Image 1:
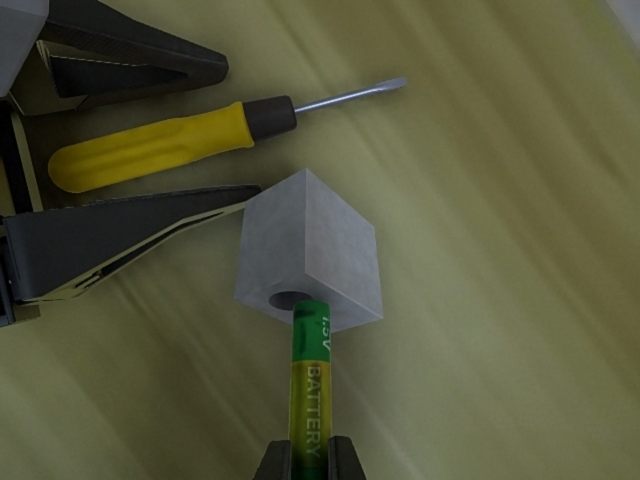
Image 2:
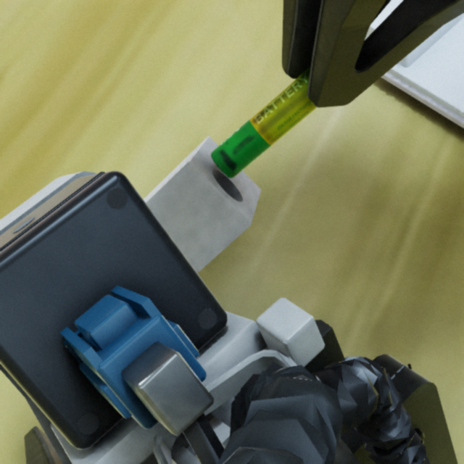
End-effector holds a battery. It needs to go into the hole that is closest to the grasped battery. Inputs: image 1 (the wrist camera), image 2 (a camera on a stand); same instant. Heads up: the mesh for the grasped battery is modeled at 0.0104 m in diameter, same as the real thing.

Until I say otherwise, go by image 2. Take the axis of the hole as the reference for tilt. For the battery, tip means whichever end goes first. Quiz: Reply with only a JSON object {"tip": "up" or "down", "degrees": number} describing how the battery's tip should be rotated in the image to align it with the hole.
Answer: {"tip": "down", "degrees": 3}
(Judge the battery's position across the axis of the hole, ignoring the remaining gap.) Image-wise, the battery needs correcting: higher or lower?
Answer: Lower
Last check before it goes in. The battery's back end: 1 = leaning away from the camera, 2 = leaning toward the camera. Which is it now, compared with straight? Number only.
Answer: 1
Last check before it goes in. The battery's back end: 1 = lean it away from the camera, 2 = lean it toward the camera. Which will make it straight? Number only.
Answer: 2
